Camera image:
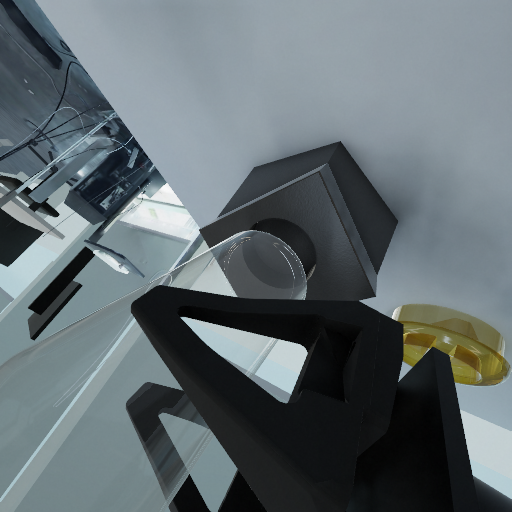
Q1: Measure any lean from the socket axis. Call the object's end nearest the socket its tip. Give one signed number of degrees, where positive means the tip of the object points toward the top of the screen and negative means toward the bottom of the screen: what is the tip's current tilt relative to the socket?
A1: -3
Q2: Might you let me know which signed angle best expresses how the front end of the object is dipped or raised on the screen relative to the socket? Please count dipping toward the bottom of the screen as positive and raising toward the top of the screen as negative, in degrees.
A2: +3°
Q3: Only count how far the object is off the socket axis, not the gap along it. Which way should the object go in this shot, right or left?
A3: It should go left.
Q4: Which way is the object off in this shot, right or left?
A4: It's off to the right.
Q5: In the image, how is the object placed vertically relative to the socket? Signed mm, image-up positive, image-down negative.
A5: +12.5 mm
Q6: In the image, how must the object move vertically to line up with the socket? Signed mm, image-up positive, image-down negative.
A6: -12.5 mm
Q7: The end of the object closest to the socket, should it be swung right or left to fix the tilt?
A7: It should be swung left.
